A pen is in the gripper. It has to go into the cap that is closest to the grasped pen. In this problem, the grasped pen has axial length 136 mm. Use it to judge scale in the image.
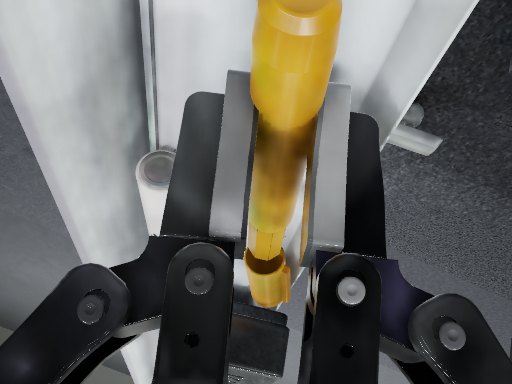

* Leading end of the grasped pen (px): (265, 243)
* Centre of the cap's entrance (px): (264, 256)
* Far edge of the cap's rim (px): (263, 239)
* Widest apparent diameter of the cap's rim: 38 px
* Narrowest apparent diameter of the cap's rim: 34 px
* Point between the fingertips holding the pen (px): (285, 97)
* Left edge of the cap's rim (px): (245, 258)
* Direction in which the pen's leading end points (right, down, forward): [-0.03, 0.39, 0.92]
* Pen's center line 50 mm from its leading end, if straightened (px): (260, 175)
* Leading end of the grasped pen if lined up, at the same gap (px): (264, 253)
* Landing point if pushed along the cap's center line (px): (265, 246)
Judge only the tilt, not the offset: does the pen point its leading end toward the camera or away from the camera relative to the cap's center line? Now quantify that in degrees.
Away, 8 degrees
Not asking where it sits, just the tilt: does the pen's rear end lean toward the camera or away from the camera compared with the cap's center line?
Toward
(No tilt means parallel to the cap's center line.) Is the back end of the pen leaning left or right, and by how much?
Right, 4°
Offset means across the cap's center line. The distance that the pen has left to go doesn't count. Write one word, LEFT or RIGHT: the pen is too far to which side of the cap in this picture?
RIGHT
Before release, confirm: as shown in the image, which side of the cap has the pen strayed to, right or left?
Right
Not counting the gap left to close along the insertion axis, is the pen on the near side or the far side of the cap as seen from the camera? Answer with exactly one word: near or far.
far
